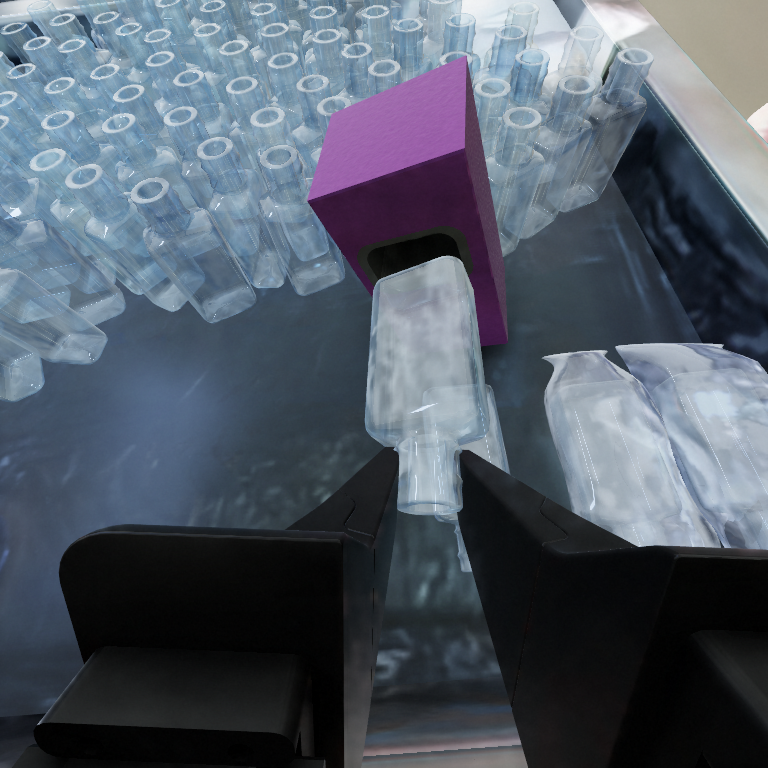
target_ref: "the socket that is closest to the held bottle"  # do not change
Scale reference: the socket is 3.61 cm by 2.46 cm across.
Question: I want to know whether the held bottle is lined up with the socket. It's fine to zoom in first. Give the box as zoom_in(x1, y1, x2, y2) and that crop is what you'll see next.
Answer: zoom_in(230, 150, 680, 600)
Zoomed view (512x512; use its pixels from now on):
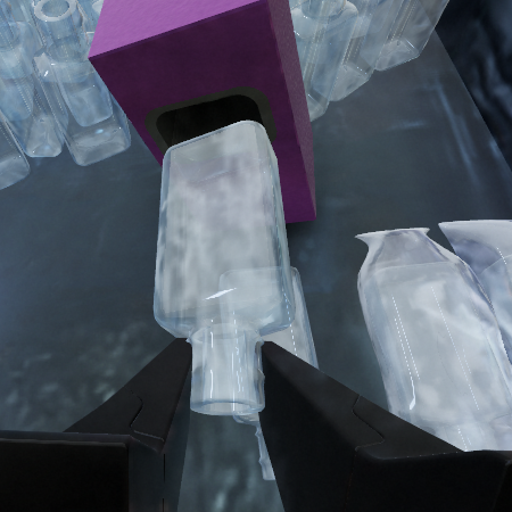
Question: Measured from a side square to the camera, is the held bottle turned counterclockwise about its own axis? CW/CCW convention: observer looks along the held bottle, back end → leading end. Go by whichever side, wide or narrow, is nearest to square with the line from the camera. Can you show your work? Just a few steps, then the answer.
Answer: Across its leading end, its midline runs from [173, 170] to [269, 137]
Square to the camera, that would run from [168, 157] to [271, 151]
So it's rolled about 21° counterclockwise
Answer: Yes
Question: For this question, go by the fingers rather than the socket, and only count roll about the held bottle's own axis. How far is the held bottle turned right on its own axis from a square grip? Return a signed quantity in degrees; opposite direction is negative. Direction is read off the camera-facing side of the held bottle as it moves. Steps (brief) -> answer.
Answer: Across its leading end, its midline runs from [173, 170] to [269, 137]
Square in the fingers, that would run from [167, 153] to [270, 156]
So it's rolled about 27° left
Answer: -27
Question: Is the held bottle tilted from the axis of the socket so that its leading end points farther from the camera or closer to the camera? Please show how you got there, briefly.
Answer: Leading end at [219, 154]
50 mm back along its center line: [222, 288]
If it were straight, that would be at [208, 295]
The difference has a component of 6.3 px closer to the camera
At about 1.37 px/mm, that's 6.3 / 1.37 = 4.6 mm
Its back end leans asin(4.6 / 50) = 5° that way, so its leading end points farther from the camera
Answer: Farther
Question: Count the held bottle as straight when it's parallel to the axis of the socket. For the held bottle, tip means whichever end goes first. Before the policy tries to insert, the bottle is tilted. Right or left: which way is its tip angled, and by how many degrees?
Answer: Left, 4 degrees
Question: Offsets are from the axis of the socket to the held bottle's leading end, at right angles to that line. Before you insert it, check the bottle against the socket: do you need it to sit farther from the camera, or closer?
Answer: Farther
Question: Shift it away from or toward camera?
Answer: Away
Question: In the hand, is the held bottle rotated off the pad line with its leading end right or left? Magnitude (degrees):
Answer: 0°
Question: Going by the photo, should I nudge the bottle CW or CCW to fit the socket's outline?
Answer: Nudge it 4° CW.
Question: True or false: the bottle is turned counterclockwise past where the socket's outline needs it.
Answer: True
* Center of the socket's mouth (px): [210, 129]
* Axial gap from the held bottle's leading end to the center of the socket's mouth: 13.5 mm
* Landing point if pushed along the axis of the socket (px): [221, 124]
